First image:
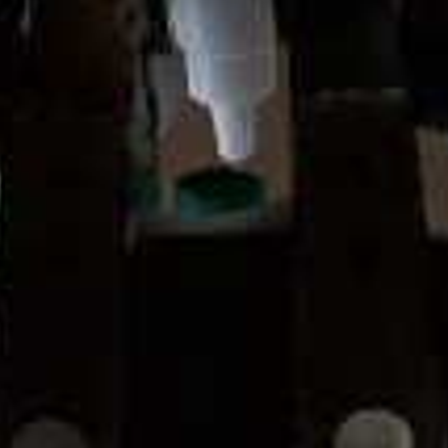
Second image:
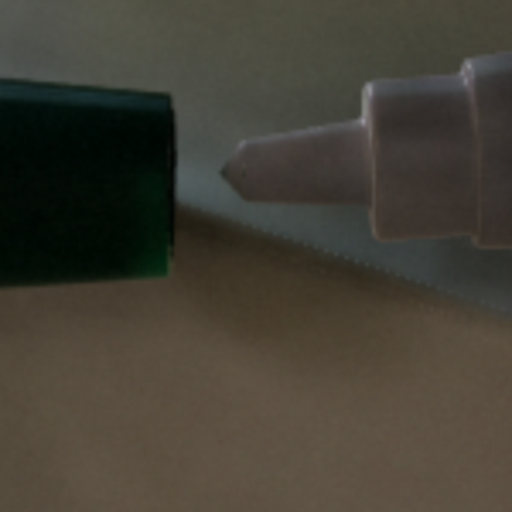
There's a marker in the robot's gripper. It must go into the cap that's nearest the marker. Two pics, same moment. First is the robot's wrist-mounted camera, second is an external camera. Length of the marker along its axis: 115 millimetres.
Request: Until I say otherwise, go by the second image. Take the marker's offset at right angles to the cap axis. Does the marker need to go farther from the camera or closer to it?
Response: Farther from the camera, by 3 mm.

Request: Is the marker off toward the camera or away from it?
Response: toward

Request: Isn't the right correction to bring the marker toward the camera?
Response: No

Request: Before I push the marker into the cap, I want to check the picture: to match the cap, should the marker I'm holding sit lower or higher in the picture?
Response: lower

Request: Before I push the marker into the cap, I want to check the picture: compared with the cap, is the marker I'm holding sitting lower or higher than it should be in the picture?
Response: higher

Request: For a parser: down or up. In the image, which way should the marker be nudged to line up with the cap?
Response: down

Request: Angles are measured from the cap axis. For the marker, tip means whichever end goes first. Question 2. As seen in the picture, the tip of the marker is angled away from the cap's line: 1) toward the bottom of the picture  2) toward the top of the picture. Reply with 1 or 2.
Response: 1

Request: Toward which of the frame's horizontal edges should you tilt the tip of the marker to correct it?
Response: Toward the top edge
